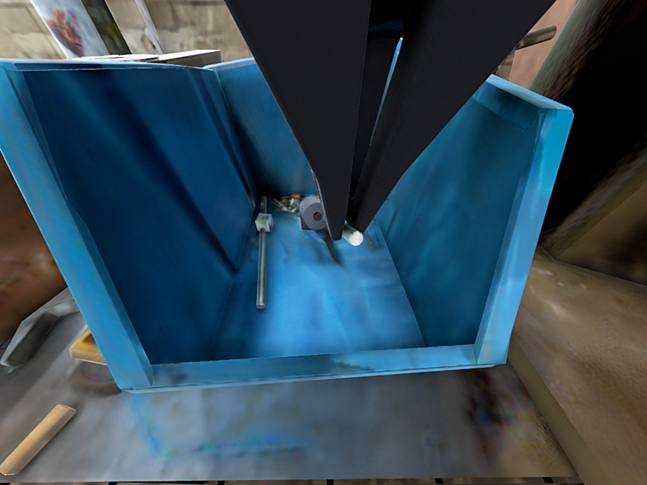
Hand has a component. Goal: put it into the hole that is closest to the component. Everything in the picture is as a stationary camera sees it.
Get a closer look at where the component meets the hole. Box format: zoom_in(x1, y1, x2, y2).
zoom_in(280, 160, 380, 260)
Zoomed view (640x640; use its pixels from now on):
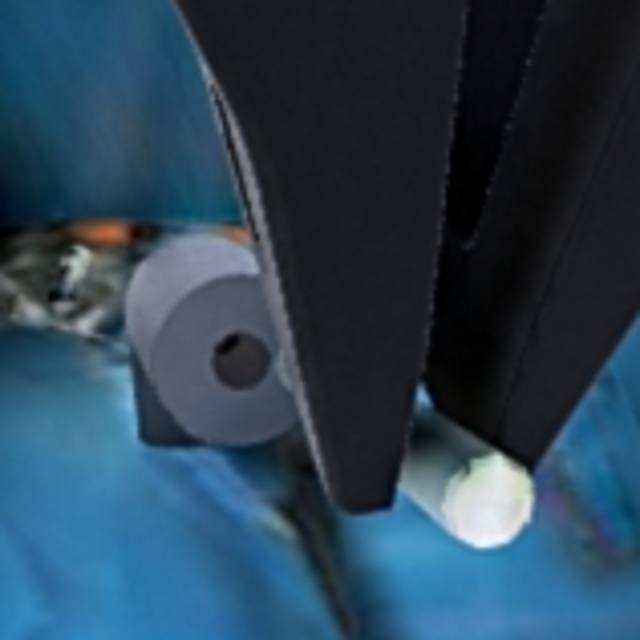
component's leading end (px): [305, 362]
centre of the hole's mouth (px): [241, 361]
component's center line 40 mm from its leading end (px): [451, 473]
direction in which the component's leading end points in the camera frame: [-0.19, -0.27, 0.94]
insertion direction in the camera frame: [-0.20, -0.34, 0.92]
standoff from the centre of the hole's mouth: 0.0252 m
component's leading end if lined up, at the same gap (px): [293, 426]
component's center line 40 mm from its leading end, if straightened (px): [456, 515]
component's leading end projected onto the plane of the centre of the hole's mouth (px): [250, 307]
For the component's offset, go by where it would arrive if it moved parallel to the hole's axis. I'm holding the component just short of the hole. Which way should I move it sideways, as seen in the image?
Left.
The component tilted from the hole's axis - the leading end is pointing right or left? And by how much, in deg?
right, 1°
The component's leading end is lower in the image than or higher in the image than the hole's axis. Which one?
higher
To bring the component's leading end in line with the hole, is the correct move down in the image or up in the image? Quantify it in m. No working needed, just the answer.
down, 0.0056 m
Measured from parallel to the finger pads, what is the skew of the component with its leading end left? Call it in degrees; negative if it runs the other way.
3
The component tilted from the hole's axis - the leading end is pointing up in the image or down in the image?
down
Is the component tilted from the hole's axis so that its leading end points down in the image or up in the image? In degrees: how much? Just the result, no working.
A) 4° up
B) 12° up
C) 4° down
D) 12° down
C
